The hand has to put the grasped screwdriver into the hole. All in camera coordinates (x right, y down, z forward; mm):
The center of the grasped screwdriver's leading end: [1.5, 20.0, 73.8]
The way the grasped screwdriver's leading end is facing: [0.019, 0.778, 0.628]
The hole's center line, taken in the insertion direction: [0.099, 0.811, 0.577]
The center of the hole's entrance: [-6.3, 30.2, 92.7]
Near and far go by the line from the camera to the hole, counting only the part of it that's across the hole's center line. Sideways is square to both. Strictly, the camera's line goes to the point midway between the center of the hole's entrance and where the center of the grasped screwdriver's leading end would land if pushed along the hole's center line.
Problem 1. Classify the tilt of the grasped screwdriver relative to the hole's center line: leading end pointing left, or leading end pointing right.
Left
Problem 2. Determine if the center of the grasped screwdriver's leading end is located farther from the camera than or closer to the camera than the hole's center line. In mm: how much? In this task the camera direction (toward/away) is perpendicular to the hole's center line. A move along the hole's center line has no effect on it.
11.0 mm closer
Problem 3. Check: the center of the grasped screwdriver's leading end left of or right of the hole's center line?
Right
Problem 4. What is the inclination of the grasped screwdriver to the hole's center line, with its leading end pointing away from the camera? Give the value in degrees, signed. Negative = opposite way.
+4
